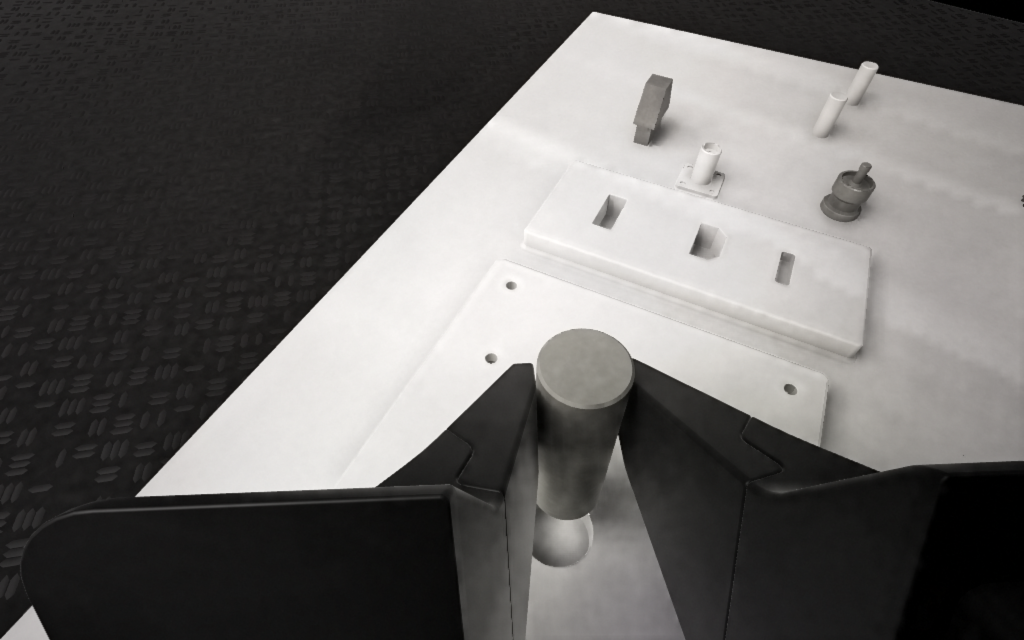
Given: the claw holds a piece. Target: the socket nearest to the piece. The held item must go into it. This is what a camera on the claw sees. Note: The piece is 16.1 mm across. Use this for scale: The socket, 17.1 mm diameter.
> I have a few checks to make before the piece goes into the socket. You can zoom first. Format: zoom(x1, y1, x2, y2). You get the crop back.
zoom(430, 350, 700, 620)
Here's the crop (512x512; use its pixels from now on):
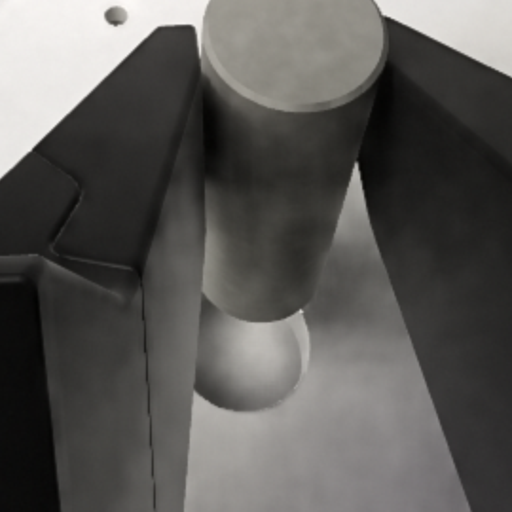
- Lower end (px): (256, 258)
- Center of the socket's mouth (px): (241, 339)
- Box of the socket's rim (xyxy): [174, 273, 308, 410]
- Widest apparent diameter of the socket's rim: 141 px
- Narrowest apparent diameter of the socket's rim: 131 px
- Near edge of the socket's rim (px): (224, 408)
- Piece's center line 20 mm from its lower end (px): (269, 184)
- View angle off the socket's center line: 19 degrees
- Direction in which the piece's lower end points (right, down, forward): [0.01, 0.64, 0.77]
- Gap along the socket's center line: 11.1 mm
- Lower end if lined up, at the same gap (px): (249, 309)
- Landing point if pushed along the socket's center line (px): (248, 291)
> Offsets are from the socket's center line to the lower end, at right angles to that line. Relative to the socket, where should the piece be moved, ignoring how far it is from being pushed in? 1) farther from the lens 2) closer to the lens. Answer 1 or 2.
2
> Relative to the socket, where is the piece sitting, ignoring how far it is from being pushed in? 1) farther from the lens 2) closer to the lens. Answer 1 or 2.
1
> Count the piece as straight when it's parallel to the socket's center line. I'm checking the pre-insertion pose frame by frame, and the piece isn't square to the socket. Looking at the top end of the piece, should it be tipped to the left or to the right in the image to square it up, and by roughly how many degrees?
To the right, about 2°
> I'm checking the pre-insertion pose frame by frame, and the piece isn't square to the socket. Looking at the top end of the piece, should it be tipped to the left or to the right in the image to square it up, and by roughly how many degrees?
To the right, about 2°
